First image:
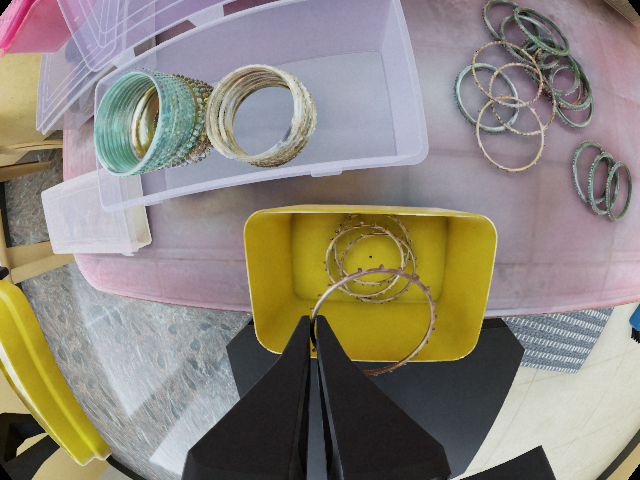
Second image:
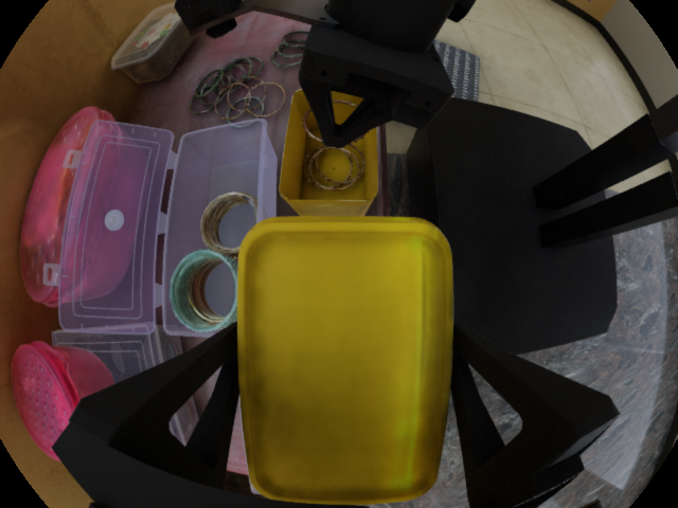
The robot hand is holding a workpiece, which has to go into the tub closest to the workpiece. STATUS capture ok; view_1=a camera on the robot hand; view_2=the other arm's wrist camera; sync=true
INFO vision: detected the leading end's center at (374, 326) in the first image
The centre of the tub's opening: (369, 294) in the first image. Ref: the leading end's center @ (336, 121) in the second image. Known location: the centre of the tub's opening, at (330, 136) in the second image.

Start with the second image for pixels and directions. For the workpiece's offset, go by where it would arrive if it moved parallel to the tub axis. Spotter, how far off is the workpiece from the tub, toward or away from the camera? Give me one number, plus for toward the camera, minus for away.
-1.8 mm
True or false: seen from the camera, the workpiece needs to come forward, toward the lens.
True
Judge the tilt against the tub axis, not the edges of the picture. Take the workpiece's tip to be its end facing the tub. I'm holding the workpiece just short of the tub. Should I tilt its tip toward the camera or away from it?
Away from the camera.
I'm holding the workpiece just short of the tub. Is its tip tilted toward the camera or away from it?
Toward the camera.
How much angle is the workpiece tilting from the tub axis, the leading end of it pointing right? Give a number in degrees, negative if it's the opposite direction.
-3.2
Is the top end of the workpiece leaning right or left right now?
Right
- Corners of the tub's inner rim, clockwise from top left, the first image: (244, 212), (497, 216), (470, 357), (259, 348)
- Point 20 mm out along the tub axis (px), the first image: (369, 314)
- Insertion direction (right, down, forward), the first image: [0.17, -0.23, 0.96]
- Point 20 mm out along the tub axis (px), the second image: (329, 124)
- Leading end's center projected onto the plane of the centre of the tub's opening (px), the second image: (337, 134)
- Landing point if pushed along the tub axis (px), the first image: (373, 304)
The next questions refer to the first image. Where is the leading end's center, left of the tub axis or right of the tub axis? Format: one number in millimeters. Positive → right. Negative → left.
1.9
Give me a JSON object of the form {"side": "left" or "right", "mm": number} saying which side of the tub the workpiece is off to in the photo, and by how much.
{"side": "right", "mm": 1.9}
